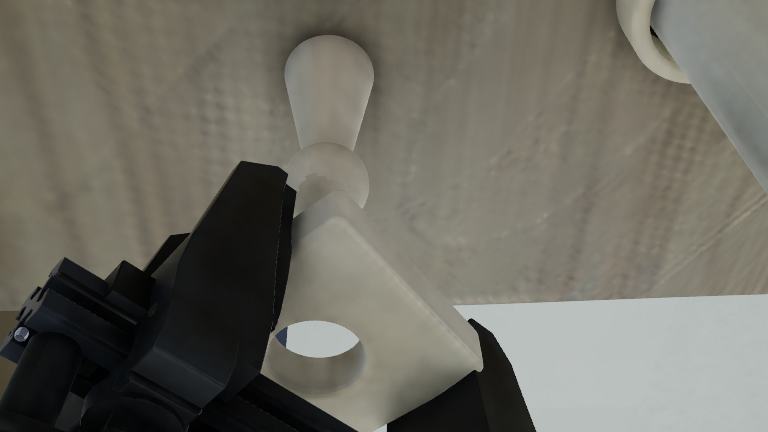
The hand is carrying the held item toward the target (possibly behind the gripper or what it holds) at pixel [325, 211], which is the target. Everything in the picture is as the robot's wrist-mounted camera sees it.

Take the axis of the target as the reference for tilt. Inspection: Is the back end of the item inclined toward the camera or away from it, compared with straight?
The back end is inclined 5° toward the camera.
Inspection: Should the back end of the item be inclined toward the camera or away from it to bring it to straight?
The back end should be inclined 5° away from the camera.
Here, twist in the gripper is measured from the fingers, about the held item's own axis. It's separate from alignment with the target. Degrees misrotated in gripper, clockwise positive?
+9°
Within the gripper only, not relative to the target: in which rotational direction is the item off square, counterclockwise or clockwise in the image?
Clockwise
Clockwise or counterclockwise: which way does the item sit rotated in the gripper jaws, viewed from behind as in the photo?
Clockwise
